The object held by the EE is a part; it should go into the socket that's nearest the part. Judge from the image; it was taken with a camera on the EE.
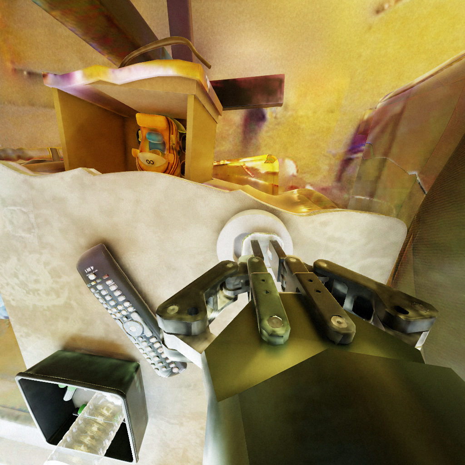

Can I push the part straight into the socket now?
Not yet. Swing the part's tail end 8° left and 5° away from the camera, pivoting on its leading end. Shift the part 7.9 mm left and 2.8 mm away from the camera. Then slide it straight in.

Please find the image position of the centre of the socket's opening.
(253, 251)

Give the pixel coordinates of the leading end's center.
(261, 250)

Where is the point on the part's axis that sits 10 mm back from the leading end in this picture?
(263, 253)

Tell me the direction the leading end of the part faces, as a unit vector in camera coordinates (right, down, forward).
[-0.01, -0.22, 0.98]

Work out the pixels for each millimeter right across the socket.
1.0

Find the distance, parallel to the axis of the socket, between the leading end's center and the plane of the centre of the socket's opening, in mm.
Can't tell exactly at this size: roughly 0 to 10 mm. A closer look would settle it.

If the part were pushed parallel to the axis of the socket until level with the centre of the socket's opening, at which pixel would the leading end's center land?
(261, 248)
